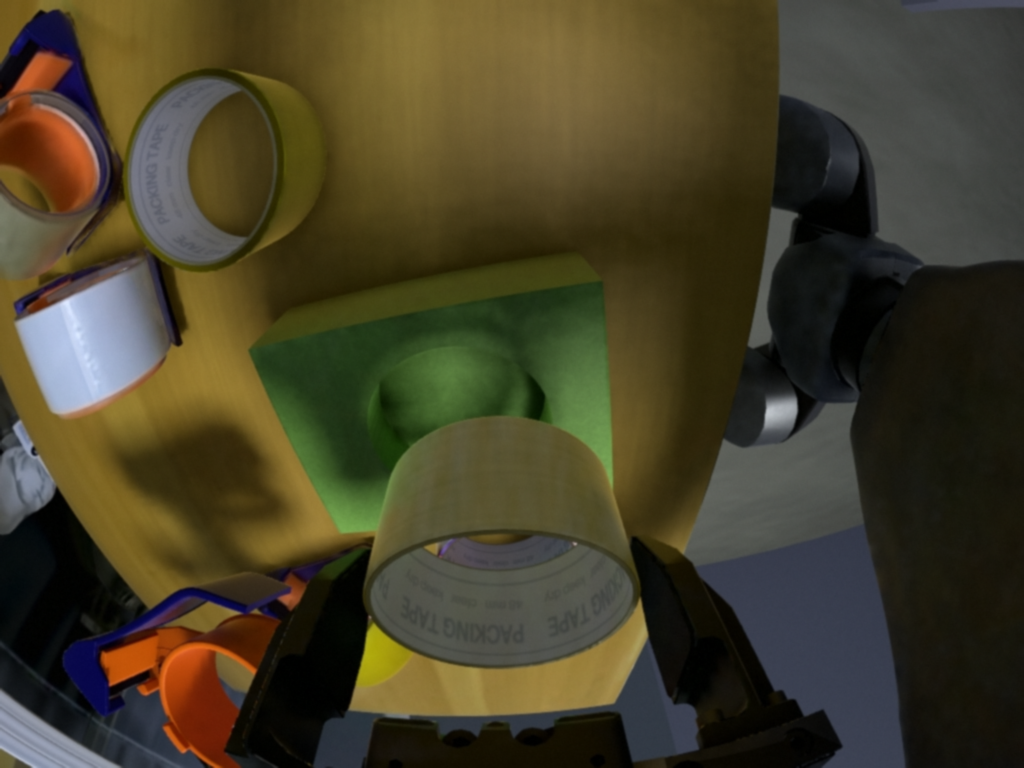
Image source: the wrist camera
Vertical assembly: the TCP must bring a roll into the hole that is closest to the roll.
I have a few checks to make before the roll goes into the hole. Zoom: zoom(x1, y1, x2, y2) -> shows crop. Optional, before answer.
zoom(270, 220, 750, 700)
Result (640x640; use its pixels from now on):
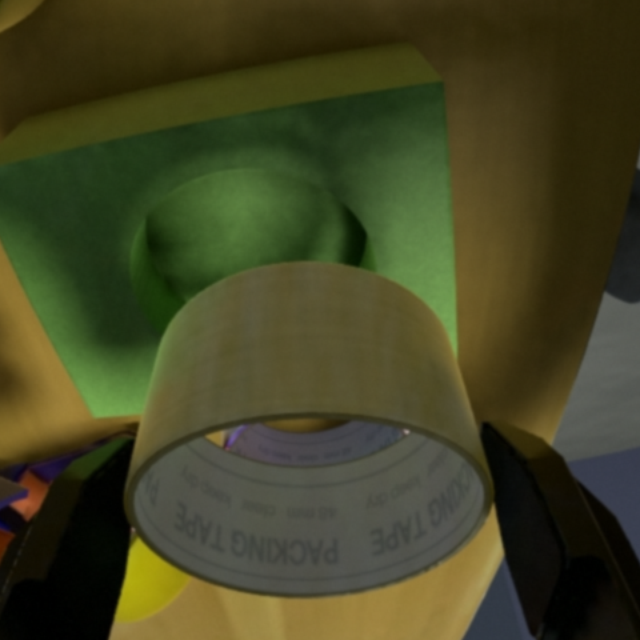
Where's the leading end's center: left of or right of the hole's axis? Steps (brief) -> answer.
Leading end at [305, 383], hole at [252, 282]
Gap along the axis ≈ 45.4 mm
Pushed straight in, it lands at [300, 284]
Its miss has a component of 48.5 px right
Scale that way ≈ 3.05 px/mm
Offset = 48.5 / 3.05 = 15.9 mm
Answer: right
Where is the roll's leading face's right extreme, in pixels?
[451, 382]
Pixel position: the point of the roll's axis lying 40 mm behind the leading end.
[309, 510]
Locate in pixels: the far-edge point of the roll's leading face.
[301, 470]
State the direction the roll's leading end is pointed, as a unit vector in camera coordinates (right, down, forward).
[-0.04, -0.50, 0.87]
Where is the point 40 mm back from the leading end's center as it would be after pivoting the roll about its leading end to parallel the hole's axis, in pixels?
[312, 510]
